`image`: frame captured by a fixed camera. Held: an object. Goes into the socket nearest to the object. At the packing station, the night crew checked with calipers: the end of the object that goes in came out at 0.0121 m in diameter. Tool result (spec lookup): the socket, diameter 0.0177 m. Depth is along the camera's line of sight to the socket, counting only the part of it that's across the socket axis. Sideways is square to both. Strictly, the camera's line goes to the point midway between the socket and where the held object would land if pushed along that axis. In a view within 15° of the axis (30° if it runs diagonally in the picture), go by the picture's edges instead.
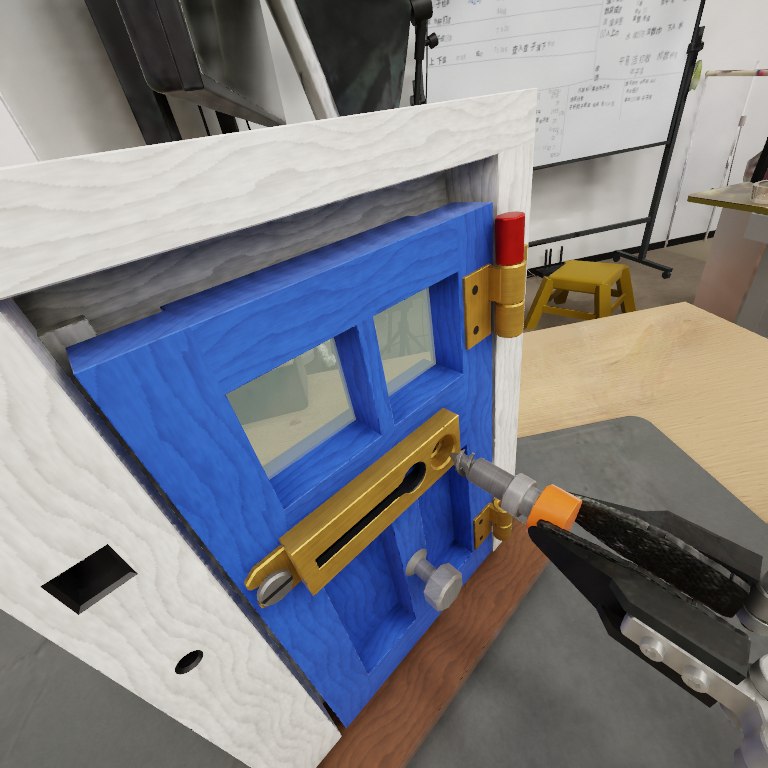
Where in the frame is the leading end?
(450, 454)

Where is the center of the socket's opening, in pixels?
(443, 451)

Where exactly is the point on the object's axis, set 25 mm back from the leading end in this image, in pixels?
(497, 482)

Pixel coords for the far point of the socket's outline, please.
(450, 455)

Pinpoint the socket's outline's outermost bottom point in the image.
(434, 467)

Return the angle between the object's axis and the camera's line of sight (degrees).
66

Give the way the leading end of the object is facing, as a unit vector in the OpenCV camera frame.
[-0.70, -0.36, 0.62]

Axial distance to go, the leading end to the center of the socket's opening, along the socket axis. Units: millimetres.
6 mm

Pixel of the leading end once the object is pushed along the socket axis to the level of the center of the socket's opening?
(440, 448)

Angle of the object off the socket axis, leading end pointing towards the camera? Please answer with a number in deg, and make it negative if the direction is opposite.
4

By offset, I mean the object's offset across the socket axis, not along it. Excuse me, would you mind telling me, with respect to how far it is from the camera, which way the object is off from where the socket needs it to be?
Too near the camera
